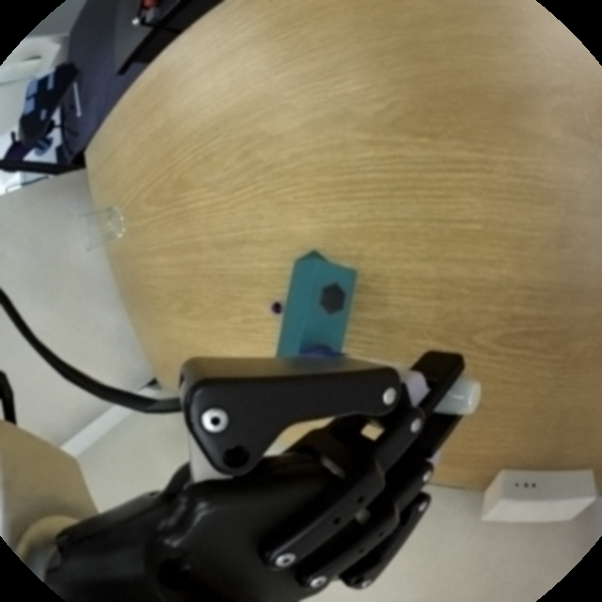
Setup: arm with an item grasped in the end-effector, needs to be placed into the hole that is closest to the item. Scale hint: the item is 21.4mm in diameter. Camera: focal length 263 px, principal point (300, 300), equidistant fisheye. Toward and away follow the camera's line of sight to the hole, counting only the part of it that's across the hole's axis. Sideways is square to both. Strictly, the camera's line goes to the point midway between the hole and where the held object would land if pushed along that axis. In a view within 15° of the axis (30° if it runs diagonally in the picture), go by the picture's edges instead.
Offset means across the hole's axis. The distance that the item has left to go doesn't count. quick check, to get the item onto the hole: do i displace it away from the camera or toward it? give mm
away from the camera, 13.4 mm

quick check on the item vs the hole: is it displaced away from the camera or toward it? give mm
toward the camera, 13.4 mm

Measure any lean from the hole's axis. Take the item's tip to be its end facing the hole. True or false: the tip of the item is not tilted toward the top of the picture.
True

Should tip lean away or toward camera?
away
